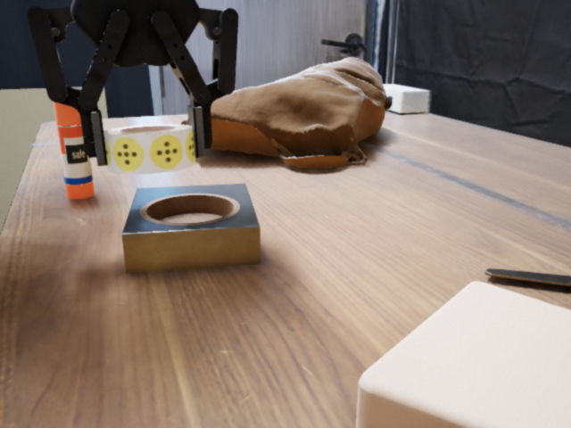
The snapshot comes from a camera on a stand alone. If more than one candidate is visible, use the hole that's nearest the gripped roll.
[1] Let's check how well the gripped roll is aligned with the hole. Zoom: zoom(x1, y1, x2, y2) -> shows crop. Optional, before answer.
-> zoom(0, 60, 270, 330)
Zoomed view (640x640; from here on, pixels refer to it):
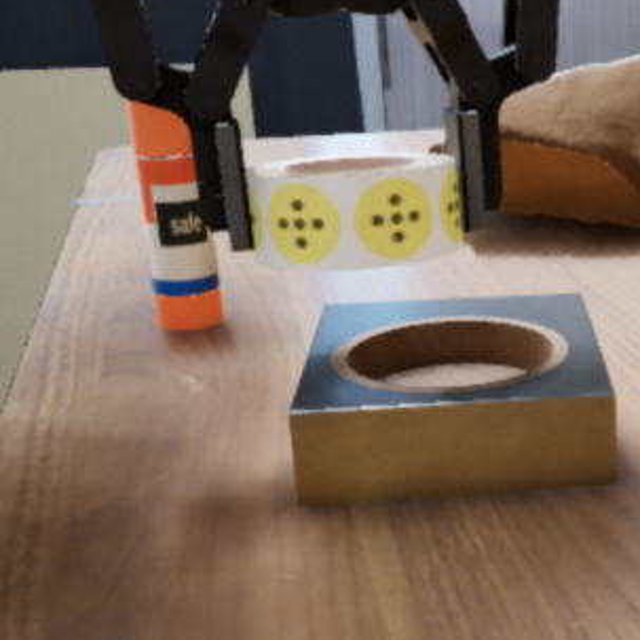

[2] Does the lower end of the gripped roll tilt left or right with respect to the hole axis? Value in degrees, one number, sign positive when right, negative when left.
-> 1

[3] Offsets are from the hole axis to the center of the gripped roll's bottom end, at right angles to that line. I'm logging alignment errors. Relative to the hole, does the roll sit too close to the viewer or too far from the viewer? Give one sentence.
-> It sits too close to the viewer.

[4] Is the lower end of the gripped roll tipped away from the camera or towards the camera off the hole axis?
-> towards

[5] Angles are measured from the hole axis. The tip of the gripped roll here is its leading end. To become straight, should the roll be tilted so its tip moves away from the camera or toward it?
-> It should be tilted so its tip moves away from the camera.
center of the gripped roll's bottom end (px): [360, 252]
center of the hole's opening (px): [451, 351]
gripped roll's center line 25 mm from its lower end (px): [352, 171]
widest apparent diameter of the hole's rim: 207 px
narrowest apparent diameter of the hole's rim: 66 px
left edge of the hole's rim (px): [346, 358]
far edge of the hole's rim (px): [446, 321]
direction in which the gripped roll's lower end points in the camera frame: [0.04, 0.96, 0.26]
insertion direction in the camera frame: [0.00, 0.94, 0.34]
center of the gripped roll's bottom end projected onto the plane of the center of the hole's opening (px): [370, 364]
